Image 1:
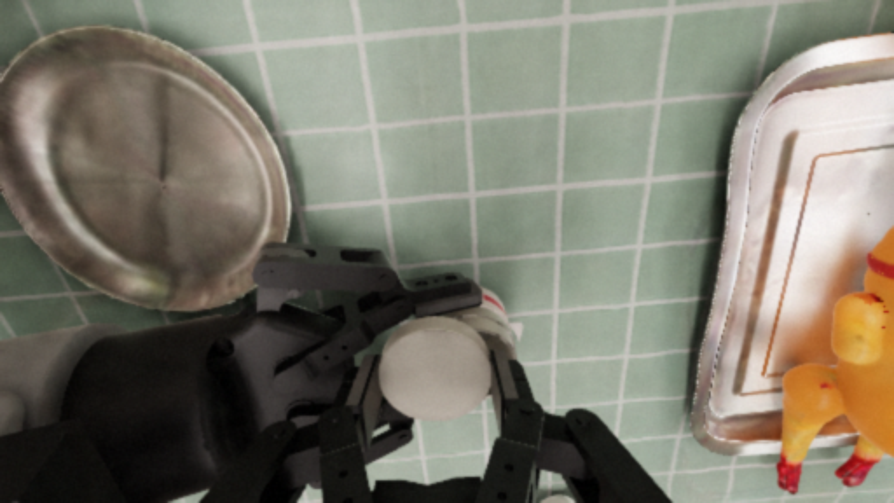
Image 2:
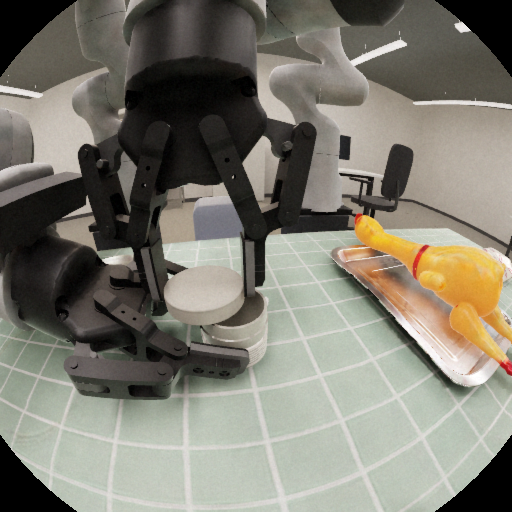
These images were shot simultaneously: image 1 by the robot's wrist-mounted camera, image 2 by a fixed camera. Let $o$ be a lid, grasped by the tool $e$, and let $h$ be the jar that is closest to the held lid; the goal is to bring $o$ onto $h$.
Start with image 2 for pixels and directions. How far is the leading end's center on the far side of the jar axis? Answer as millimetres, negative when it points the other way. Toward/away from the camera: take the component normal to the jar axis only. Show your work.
Image 2: leading end at x=205, y=298, jar at x=232, y=303
Image 1: leading end at x=435, y=362, jar at x=472, y=366
Let g be the gap along the axis, d the offset away from image 2's camera, and s the offset to the right in image 2
s ≈ -17.6 mm
In image 2 it looks 4.5 mm out along the axis: 0.77 g + 0.63 d + 0.05 s = 4.5
In image 1 it looks -3.9 mm out along the axis: 0.65 g - 0.76 d + 0.01 s = -3.9
Solving: g = 1.8 mm, d = 6.4 mm
Answer: 6.4
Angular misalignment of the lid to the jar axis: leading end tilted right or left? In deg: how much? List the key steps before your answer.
Leading end at x=205, y=298
10 mm back along its center line: x=203, y=286
If it were straight, that would be at x=203, y=286
The difference has a component of 0.2 px left
At about 1.53 px/mm, that's 0.2 / 1.53 = 0.1 mm
Its tail end leans asin(0.1 / 10) = 1° that way, so its leading end points right
Answer: Right, 1°
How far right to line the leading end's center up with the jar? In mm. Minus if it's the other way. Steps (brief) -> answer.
Leading end at x=205, y=298, jar at x=232, y=303
Gap along the axis ≈ 1.8 mm
Pushed straight on, it lands at x=205, y=300
Its miss has a component of 26.3 px left
Scale that way ≈ 1.49 px/mm
Offset = 26.3 / 1.49 = 17.7 mm
Answer: 17.7
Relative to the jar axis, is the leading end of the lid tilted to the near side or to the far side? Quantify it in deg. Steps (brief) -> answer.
If it were straight, the lid would be seen about 53° from end-on
It's seen about 54° from end-on
Its tail end leans 54 - 53 = 1° to the far side, so its leading end points to the near side
Answer: Near side, 1°
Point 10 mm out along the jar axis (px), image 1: x=473, y=380
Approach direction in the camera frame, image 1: [-0.02, -0.38, 0.92]
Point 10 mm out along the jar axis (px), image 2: x=231, y=291
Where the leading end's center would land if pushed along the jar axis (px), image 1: x=435, y=360
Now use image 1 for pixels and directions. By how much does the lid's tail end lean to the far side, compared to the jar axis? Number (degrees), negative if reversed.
-1
